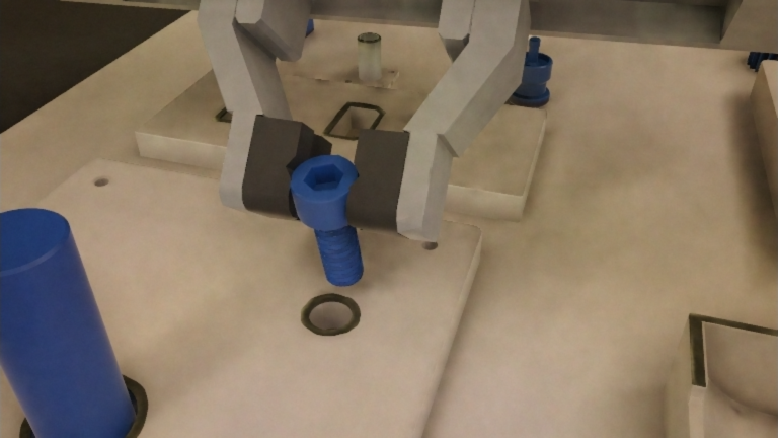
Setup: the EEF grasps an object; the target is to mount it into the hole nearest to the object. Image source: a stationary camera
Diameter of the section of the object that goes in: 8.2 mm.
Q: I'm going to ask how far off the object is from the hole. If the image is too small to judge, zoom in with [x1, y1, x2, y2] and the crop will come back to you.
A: [220, 90, 510, 380]
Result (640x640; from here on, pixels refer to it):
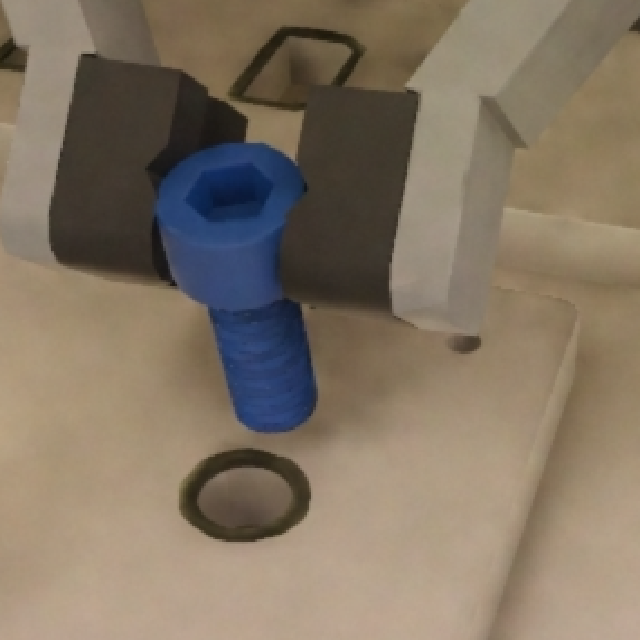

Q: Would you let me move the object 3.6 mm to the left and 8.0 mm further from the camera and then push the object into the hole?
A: No. That move goes the wrong way. Swing the object's upper end 6° to the right and 10° further from the camera, pivoting on its bottom. Move the object 3.6 mm to the left and 8.0 mm nearer to the camera. Then slide it straight in.
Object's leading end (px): [276, 403]
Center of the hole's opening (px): [244, 494]
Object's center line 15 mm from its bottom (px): [253, 298]
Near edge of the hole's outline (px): [246, 528]
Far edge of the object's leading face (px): [273, 371]
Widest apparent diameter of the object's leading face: 85 px
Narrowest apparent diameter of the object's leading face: 65 px
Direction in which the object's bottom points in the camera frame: [0.09, 0.68, 0.72]
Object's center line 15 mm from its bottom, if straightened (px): [269, 278]
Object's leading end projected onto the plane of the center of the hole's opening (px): [278, 434]
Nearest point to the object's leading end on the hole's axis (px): [242, 462]
